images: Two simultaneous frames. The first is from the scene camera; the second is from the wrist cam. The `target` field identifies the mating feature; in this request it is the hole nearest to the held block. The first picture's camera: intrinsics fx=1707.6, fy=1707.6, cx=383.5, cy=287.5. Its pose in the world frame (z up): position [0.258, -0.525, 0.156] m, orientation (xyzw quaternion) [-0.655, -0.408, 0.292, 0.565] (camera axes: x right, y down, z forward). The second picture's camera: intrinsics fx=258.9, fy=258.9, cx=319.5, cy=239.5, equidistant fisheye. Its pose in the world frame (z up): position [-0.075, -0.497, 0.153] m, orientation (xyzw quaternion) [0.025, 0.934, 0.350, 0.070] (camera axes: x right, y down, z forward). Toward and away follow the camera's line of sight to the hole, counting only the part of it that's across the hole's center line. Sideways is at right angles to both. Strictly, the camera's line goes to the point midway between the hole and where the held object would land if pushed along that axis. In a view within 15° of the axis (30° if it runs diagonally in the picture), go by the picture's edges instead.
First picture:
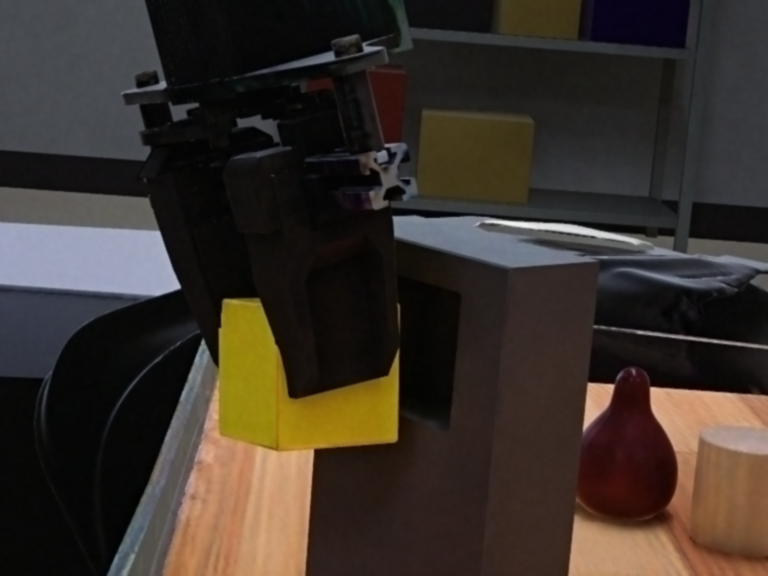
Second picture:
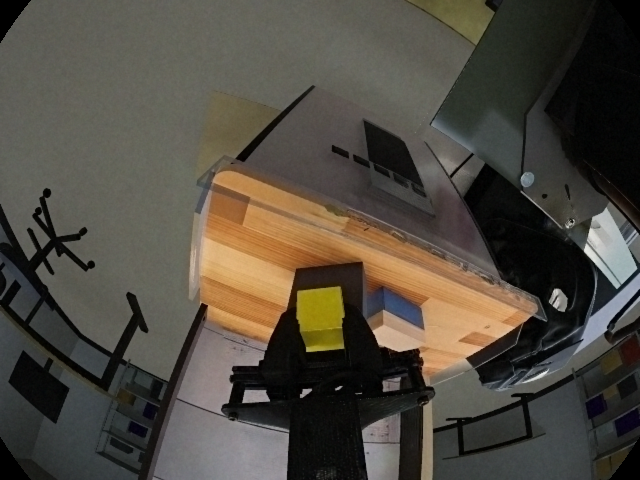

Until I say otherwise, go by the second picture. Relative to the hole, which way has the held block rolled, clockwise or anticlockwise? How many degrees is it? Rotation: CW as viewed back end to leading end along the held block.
8° anticlockwise

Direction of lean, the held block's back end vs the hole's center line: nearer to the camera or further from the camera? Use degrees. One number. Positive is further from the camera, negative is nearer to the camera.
-5

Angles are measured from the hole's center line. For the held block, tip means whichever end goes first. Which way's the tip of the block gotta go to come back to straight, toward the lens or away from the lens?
Toward

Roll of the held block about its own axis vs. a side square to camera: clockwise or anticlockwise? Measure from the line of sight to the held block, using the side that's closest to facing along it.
Clockwise

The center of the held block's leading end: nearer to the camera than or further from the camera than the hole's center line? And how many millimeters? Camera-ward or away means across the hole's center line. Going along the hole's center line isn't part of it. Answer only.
1 mm further
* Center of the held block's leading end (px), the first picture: (366, 366)
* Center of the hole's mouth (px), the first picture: (411, 348)
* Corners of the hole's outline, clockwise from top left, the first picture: (374, 267), (461, 293), (449, 433), (364, 400)
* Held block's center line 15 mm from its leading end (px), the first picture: (305, 370)
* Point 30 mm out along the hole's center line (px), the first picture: (299, 361)
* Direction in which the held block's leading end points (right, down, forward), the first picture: [0.85, -0.02, 0.52]
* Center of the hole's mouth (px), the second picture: (316, 341)
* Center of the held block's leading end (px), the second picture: (325, 331)
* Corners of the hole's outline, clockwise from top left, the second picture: (299, 324), (337, 322), (334, 361), (293, 361)
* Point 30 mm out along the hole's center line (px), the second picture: (302, 319)
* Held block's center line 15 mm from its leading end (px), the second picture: (322, 319)
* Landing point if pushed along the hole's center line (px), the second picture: (327, 335)
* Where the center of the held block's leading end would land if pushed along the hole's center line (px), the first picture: (387, 364)

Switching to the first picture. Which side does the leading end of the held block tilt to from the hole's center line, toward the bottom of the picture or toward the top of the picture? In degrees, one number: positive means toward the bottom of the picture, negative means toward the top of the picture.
3

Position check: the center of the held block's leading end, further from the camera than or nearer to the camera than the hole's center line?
Further

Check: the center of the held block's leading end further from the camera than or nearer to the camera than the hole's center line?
Further
